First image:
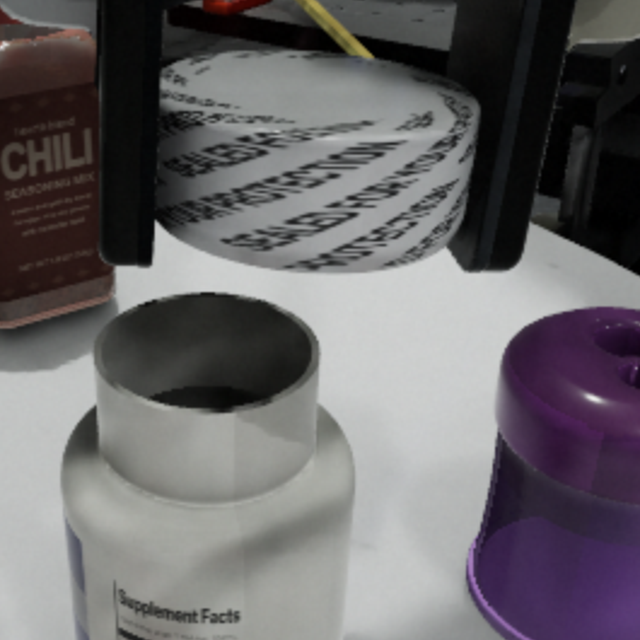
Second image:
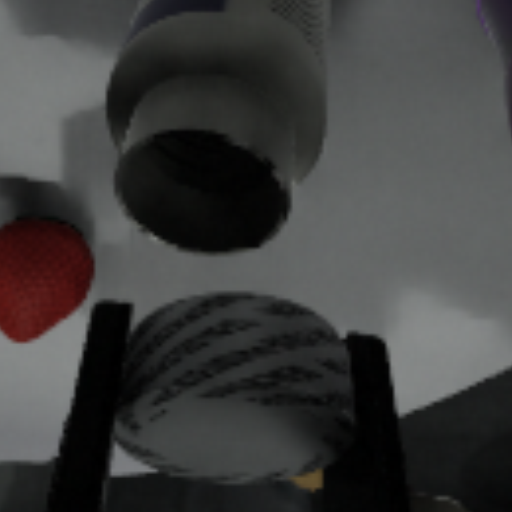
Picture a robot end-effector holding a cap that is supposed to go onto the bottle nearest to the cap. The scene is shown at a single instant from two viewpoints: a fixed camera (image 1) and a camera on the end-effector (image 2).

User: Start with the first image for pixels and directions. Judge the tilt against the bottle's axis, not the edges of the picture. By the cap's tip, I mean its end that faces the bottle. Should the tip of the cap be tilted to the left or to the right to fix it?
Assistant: The tip should be tilted to the right.
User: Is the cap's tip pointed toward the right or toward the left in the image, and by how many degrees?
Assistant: Toward the left, 3°
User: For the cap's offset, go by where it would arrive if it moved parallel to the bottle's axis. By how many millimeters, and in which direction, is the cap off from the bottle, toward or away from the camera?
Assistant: 9 mm toward the camera
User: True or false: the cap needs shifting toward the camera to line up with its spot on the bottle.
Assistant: False
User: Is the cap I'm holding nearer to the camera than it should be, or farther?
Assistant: It's nearer than it should be.
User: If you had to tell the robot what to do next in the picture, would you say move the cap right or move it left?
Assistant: I'd say move it left.
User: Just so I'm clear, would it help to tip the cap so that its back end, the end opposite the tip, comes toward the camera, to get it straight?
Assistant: Yes
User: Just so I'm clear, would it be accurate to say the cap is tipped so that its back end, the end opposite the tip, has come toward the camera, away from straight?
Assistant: No
